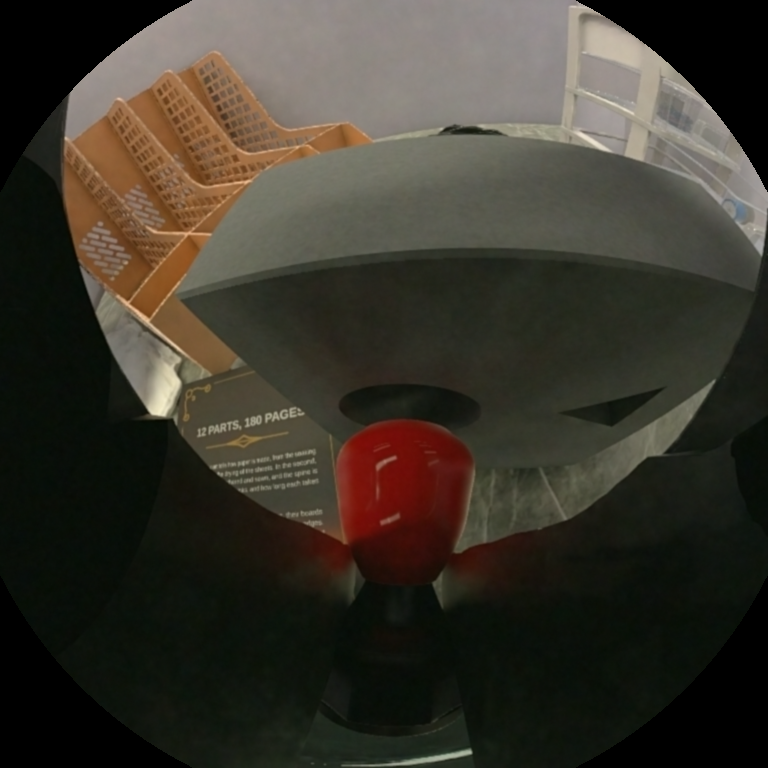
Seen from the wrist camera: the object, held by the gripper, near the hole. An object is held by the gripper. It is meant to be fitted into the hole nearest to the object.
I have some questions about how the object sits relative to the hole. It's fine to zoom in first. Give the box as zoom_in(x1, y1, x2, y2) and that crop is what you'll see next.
zoom_in(190, 290, 630, 730)
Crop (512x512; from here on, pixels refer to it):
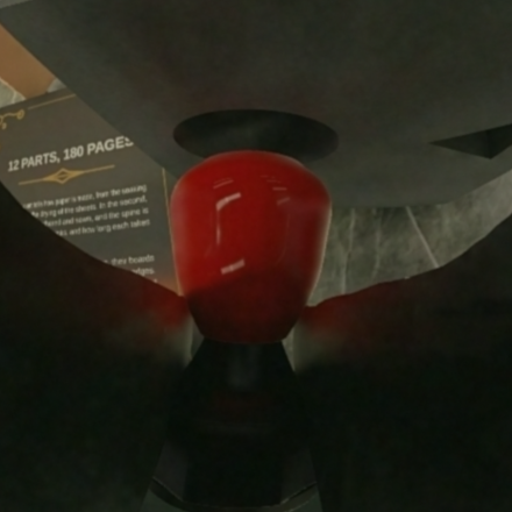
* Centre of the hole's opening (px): (255, 144)
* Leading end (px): (252, 165)
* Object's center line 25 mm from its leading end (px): (247, 267)
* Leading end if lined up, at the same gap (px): (254, 162)
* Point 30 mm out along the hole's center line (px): (247, 270)
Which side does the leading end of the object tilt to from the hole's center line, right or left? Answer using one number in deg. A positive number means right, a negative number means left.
-1
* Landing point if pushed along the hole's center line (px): (253, 148)
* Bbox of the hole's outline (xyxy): [172, 109, 339, 167]
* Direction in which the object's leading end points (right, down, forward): [0.07, -0.86, 0.50]
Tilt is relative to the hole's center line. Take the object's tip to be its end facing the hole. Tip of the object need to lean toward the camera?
Yes
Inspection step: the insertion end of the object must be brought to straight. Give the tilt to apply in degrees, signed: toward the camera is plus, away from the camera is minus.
5°
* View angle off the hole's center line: 71°
